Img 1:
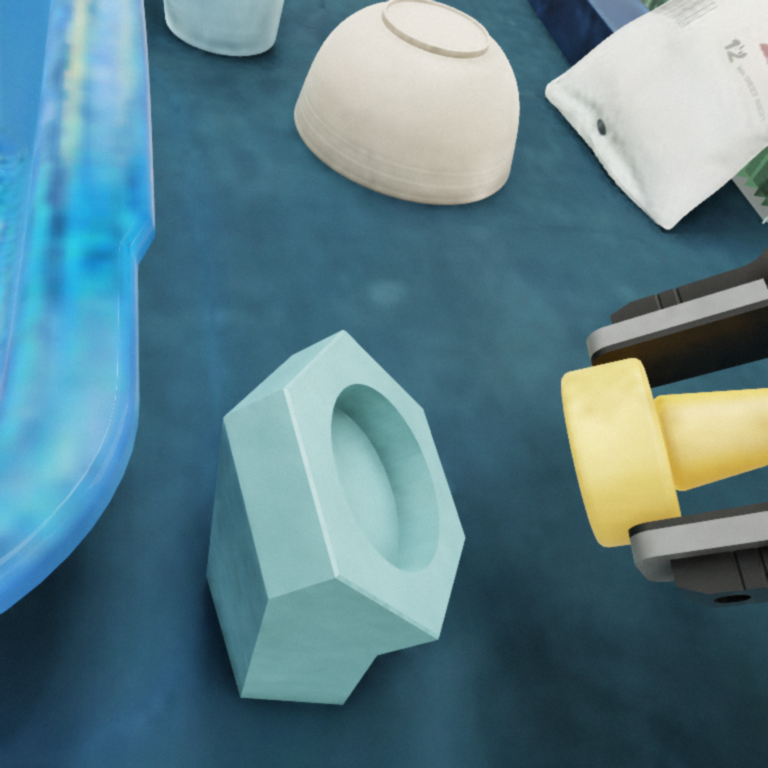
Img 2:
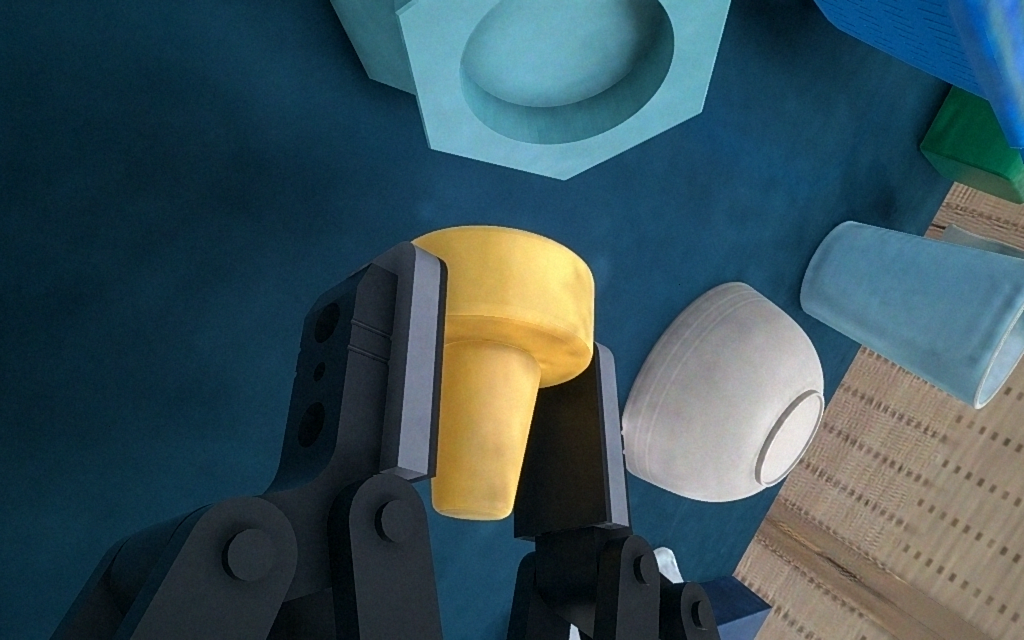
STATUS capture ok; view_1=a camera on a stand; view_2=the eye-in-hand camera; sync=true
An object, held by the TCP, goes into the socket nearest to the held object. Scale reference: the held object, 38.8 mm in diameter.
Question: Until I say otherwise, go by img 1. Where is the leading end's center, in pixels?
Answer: [580, 459]
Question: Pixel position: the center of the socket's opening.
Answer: [389, 474]
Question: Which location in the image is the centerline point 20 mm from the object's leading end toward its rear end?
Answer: [675, 441]
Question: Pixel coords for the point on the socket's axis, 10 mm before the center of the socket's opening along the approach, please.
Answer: [430, 458]
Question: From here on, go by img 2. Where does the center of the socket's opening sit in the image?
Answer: [566, 70]
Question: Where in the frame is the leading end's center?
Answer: [493, 276]
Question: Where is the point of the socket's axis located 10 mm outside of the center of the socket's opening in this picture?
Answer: [575, 108]
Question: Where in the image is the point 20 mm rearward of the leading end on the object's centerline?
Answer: [484, 373]
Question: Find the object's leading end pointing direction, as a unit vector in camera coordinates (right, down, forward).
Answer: [0.07, -0.91, 0.41]
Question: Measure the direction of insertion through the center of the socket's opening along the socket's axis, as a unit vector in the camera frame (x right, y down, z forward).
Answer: [-0.12, -0.88, 0.45]
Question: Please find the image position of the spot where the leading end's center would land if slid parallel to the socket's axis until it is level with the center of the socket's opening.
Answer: [476, 141]
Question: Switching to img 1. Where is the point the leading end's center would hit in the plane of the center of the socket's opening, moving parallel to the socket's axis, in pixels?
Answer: [446, 505]
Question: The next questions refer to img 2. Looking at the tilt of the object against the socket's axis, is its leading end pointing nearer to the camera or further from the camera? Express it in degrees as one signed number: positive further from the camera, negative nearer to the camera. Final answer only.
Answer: -1
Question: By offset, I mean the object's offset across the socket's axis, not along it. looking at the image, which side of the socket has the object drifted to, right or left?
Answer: left
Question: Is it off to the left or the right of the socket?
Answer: left
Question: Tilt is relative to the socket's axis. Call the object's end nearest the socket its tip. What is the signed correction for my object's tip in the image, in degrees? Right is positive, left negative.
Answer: -11°
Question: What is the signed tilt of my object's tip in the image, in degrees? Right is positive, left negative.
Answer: 11°
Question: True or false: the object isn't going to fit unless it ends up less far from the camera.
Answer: True
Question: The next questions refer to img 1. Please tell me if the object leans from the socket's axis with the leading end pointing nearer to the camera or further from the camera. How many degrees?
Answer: 6° nearer
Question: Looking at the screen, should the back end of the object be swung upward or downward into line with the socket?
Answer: upward
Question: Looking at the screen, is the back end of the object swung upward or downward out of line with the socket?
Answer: downward
